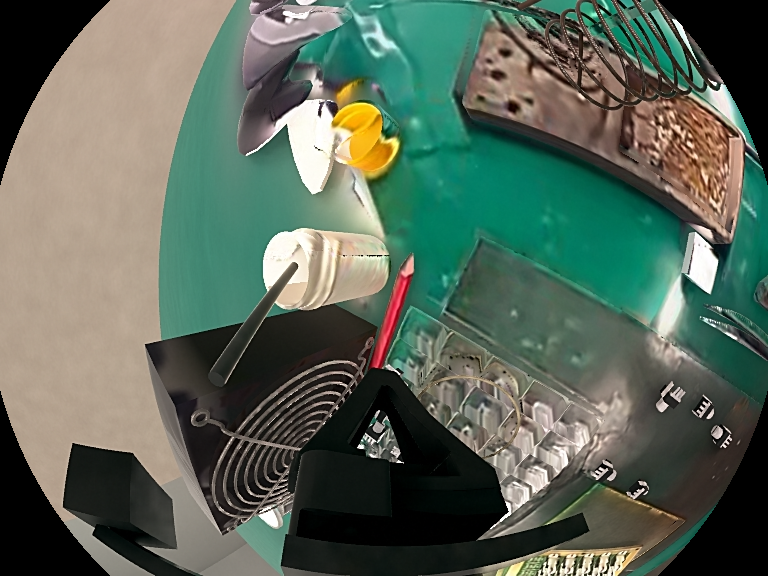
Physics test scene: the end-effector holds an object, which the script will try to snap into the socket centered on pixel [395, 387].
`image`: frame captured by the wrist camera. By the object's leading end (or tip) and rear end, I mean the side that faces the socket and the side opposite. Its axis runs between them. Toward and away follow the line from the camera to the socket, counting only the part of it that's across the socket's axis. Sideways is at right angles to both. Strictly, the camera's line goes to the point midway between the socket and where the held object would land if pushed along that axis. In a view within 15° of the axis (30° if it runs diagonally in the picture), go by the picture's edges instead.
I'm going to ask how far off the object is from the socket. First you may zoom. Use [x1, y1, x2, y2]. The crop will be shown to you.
[340, 300, 450, 410]
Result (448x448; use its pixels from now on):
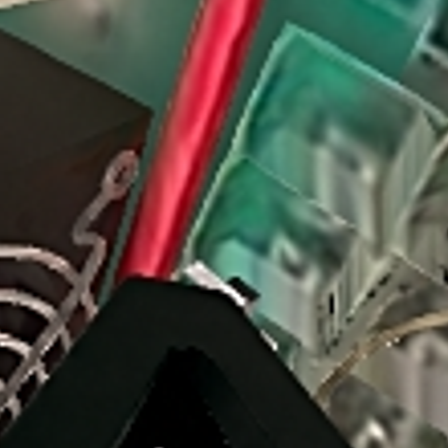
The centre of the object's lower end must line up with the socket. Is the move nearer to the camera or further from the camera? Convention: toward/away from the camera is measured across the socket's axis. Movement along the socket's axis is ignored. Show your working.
Leading end at (236, 310), socket at (227, 356)
Gap along the axis ≈ 3.8 mm
Pushed straight in, it lands at (249, 300)
Its miss has a component of 53.1 px nearer to the camera
Scale that way ≈ 5.68 px/mm
Offset = 53.1 / 5.68 = 9.3 mm
Answer: further
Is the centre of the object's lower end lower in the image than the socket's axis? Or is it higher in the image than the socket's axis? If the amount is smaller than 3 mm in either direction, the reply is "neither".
higher
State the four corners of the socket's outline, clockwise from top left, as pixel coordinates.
(185, 263), (321, 354), (268, 444), (141, 355)
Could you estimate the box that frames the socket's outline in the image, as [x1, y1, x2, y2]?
[141, 263, 321, 444]
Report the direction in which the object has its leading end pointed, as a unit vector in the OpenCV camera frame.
[0.62, -0.13, 0.77]
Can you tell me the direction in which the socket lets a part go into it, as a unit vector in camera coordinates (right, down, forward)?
[0.51, -0.11, 0.86]
